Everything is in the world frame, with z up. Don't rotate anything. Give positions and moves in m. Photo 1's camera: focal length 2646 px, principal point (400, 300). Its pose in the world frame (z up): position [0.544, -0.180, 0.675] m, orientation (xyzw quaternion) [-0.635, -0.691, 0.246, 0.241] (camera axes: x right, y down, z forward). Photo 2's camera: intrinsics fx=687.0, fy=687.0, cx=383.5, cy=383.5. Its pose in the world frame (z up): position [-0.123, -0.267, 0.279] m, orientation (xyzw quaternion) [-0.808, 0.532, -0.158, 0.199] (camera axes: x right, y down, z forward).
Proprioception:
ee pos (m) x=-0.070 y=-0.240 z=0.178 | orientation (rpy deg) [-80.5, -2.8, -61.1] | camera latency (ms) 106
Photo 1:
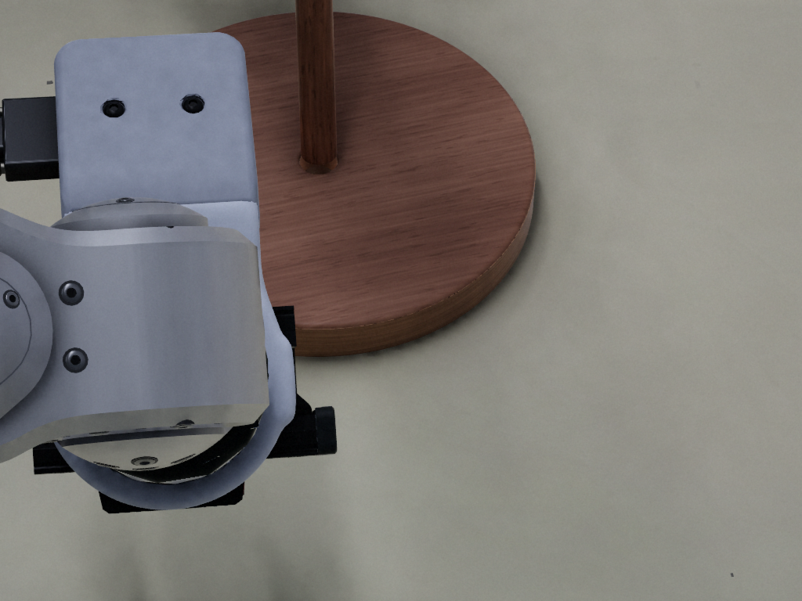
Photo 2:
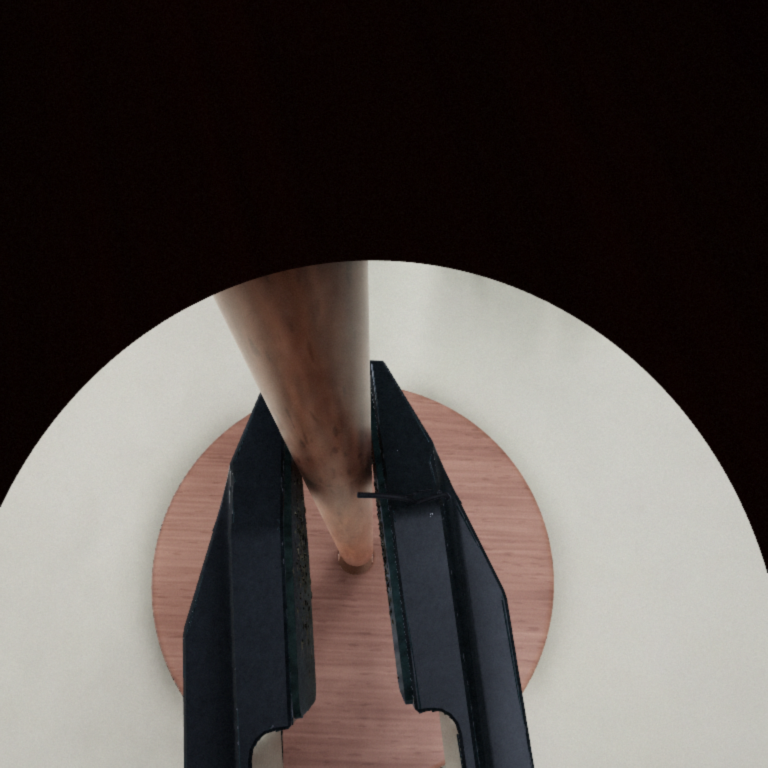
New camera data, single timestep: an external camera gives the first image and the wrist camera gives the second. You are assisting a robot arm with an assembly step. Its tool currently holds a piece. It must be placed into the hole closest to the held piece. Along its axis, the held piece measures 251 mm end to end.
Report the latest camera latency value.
106 ms

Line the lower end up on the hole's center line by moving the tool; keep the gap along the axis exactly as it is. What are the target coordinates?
x=-0.072 y=-0.240 z=0.178
